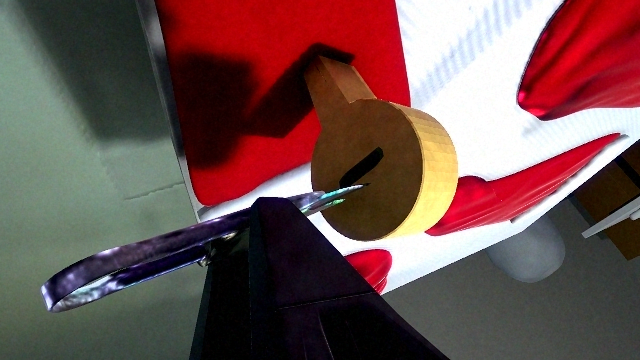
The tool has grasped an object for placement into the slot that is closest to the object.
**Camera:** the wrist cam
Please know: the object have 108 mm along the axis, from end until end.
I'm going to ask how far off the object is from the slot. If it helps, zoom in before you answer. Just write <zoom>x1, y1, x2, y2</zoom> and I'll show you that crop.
<zoom>260, 120, 420, 280</zoom>
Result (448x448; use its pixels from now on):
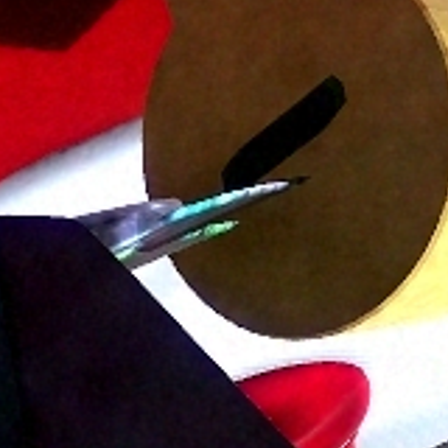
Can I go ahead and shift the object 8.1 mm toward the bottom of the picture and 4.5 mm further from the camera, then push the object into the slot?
No. That move goes the wrong way. Swing the object's rear end 11° toward the top of the picture and 5° further from the camera, pivoting on its leading end. Move the object 8.1 mm toward the top of the picture and 4.5 mm further from the camera. Then guide it straight in.
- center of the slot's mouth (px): [281, 139]
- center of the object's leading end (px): [278, 197]
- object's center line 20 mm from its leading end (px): [188, 228]
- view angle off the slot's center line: 38°
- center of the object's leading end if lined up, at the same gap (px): [255, 137]
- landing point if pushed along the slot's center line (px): [304, 198]
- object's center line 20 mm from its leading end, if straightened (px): [178, 196]
